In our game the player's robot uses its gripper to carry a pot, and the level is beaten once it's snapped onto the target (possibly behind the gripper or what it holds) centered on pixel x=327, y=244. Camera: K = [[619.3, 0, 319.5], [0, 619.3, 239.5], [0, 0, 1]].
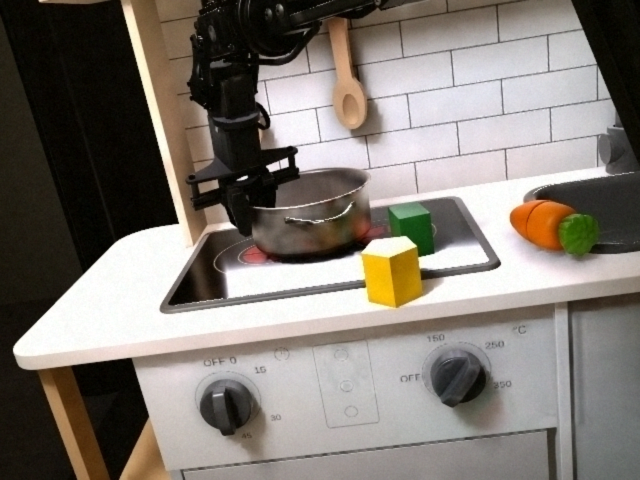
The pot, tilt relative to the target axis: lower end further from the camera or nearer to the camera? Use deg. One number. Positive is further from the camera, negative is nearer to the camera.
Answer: 0
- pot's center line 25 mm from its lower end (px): (309, 214)
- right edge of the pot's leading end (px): (365, 229)
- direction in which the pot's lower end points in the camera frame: [0.17, 0.92, 0.34]
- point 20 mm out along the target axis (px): (323, 224)
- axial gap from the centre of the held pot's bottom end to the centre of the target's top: 5.0 mm
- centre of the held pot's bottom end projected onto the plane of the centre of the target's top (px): (315, 243)
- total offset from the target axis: 14.2 mm
